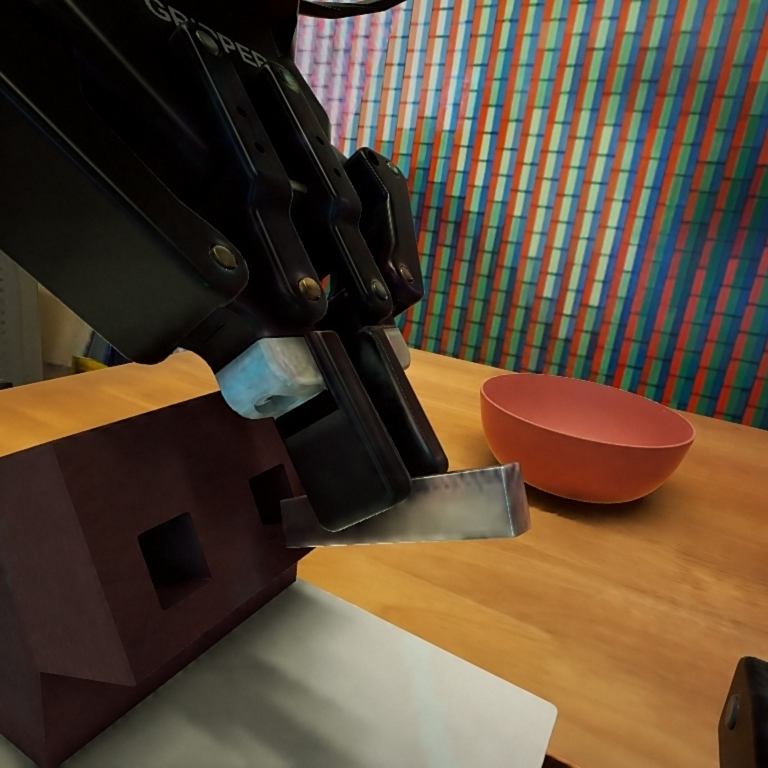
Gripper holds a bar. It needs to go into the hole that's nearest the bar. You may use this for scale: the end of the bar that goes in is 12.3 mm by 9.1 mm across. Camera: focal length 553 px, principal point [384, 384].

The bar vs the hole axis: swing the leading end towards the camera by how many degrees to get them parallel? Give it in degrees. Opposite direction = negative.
0

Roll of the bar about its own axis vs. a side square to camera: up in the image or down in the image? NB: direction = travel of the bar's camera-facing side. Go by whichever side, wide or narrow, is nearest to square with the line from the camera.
Down

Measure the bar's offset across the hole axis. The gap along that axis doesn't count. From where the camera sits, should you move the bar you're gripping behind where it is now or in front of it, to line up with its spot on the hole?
In front

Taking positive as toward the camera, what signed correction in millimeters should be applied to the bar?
+4.3 mm

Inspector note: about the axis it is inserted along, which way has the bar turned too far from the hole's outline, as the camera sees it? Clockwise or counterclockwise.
clockwise

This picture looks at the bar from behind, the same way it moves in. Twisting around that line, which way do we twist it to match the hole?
Counterclockwise.

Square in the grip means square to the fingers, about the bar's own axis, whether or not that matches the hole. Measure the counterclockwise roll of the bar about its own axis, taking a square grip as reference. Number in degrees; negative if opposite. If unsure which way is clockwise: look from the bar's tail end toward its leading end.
-8

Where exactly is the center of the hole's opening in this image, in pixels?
[275, 500]

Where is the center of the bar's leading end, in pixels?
[294, 521]

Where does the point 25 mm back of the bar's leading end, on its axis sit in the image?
[378, 512]

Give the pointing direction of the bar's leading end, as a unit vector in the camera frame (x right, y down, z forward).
[-0.81, 0.21, 0.55]

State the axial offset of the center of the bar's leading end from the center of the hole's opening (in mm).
1.4

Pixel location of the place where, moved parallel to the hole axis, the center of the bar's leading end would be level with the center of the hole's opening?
[290, 521]
